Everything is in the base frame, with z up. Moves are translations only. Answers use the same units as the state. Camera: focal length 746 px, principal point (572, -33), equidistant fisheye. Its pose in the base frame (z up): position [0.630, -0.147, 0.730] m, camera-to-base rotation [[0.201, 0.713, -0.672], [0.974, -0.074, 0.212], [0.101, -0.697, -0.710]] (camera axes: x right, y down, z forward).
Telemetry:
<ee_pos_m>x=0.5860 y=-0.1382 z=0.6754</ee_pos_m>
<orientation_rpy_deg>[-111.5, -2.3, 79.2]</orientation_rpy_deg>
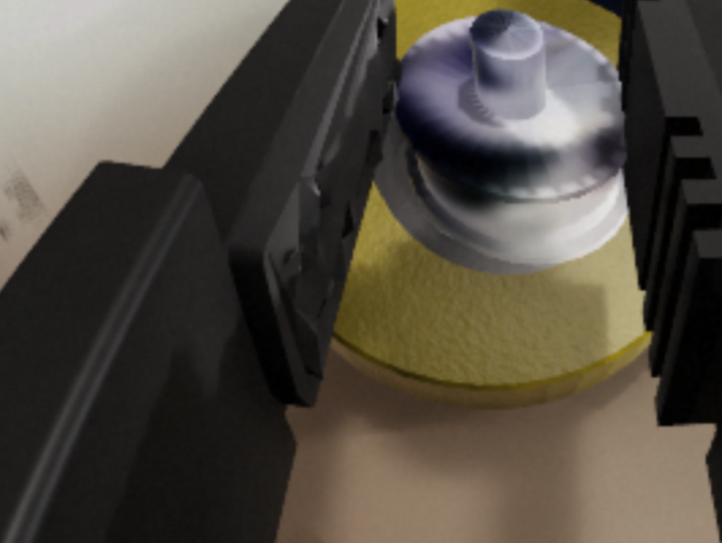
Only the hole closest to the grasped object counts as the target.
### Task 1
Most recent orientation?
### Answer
[-111.5, -2.3, 79.2]
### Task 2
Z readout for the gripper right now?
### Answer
0.6754 m
